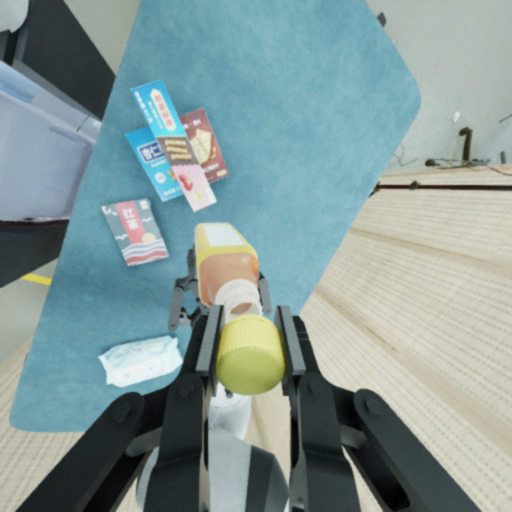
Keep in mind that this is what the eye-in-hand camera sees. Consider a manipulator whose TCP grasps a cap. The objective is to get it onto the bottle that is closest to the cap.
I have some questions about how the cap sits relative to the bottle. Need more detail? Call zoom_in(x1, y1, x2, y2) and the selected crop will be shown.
zoom_in(170, 280, 300, 410)
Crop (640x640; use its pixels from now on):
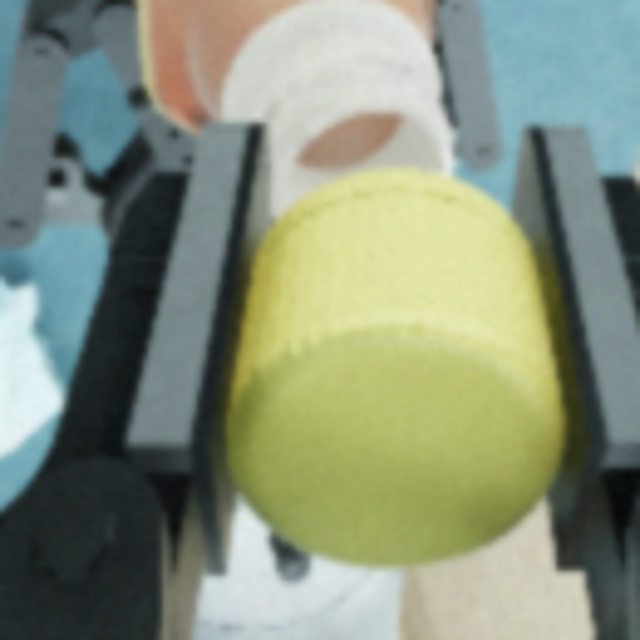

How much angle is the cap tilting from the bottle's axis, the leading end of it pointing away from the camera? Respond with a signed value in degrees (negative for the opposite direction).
5

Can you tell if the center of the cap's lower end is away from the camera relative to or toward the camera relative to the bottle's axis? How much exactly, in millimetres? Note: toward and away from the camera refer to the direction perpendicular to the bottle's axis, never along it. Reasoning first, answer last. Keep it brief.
Leading end at [393, 282], bottle at [366, 181]
Gap along the axis ≈ 23.3 mm
Pushed straight on, it lands at [346, 157]
Its miss has a component of 30.1 px toward the camera
Scale that way ≈ 6.06 px/mm
Offset = 30.1 / 6.06 = 5.0 mm
Answer: Toward, 5.0 mm

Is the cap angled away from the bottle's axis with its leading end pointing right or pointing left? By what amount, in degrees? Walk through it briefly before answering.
Leading end at [393, 282]
20 mm back along its center line: [396, 446]
If it were straight, that would be at [453, 439]
The difference has a component of 55.9 px left
At about 11.42 px/mm, that's 55.9 / 11.42 = 4.9 mm
Its tail end leans asin(4.9 / 20) = 14° that way, so its leading end points right
Answer: Right, 14°
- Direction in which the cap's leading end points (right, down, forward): [-0.04, -0.33, 0.94]
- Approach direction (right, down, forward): [-0.30, -0.33, 0.90]
